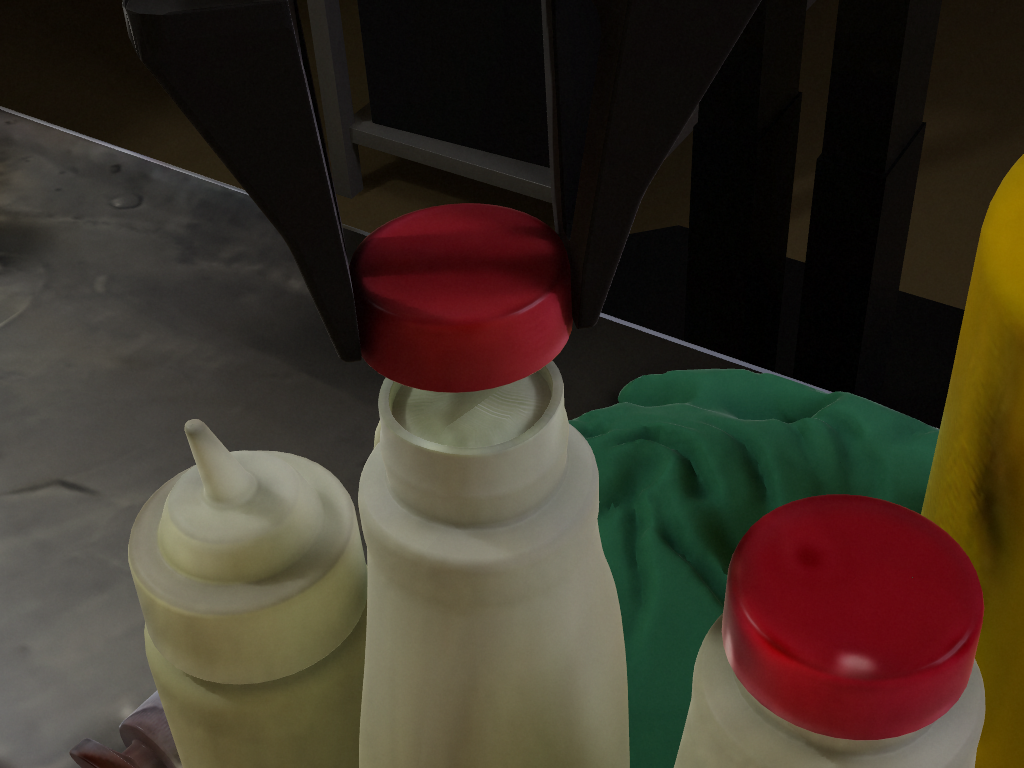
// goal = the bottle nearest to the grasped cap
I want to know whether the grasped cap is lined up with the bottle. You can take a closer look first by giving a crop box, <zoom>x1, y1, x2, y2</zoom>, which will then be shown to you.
<zoom>230, 190, 580, 540</zoom>
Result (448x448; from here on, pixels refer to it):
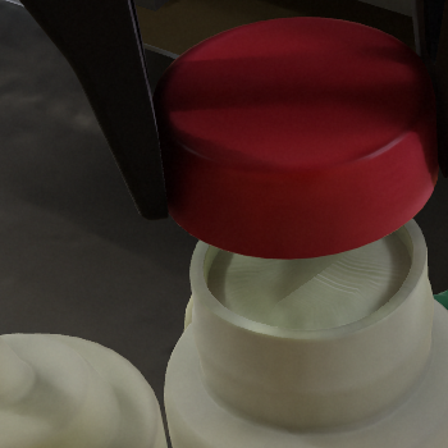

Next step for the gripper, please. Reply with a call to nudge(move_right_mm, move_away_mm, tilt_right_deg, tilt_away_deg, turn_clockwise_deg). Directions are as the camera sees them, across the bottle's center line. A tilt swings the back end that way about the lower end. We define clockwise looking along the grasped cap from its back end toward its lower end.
nudge(-0.2, -3.6, 0, -2, 0)

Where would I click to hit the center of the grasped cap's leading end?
(298, 171)

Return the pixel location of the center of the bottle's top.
(304, 255)

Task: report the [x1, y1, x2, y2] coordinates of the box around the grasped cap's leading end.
[158, 92, 438, 260]

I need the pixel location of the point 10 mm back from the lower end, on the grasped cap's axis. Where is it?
(293, 111)

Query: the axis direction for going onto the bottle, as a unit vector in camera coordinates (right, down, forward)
[0.04, 0.75, 0.65]

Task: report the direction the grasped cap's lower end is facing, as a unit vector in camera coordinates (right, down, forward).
[0.05, 0.78, 0.63]

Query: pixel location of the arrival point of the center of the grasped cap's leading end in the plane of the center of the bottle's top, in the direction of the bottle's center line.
(304, 238)

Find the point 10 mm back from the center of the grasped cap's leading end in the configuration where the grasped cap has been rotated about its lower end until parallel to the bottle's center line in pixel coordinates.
(293, 112)
